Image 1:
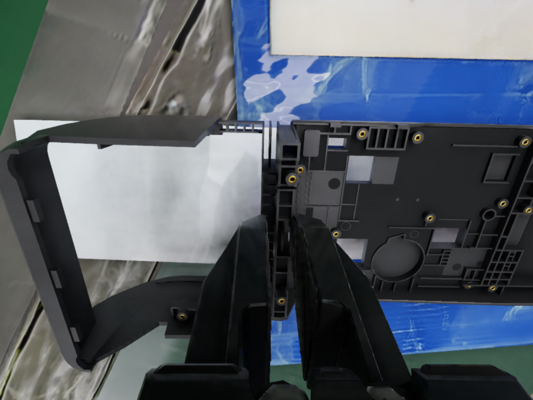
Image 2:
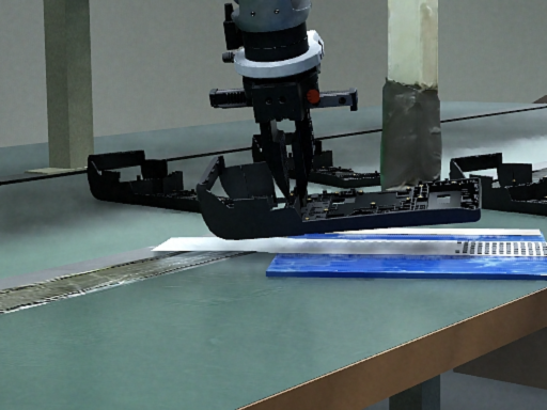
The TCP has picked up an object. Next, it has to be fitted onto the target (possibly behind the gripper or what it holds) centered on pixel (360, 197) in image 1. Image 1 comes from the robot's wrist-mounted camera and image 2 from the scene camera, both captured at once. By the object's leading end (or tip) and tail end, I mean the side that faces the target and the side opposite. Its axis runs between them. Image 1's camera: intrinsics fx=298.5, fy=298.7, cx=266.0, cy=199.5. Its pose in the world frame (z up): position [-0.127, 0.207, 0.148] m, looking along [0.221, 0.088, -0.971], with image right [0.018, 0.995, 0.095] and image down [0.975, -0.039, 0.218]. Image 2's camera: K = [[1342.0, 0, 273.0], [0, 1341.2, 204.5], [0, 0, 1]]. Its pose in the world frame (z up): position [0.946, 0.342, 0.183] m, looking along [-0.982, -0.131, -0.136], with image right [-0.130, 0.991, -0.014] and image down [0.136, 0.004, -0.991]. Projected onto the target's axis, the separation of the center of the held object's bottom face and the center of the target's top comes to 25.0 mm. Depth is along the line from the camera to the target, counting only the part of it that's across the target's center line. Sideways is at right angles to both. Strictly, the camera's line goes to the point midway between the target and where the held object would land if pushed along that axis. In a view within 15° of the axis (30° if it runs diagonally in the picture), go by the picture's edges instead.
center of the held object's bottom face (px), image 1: [384, 212]
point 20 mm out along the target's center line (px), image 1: [379, 207]
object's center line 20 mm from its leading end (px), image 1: [404, 237]
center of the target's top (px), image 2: [355, 246]
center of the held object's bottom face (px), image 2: [354, 214]
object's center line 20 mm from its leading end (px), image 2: [352, 190]
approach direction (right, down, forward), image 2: [0.01, 0.99, 0.14]
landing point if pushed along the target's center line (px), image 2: [355, 246]
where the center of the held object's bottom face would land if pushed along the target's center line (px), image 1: [360, 199]

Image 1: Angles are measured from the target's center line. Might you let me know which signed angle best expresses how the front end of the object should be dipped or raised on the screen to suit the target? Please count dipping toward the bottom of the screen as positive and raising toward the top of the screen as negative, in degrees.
+13°

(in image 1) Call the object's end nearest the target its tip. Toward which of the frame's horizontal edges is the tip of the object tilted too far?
Toward the top edge

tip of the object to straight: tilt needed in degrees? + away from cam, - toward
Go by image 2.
-12°
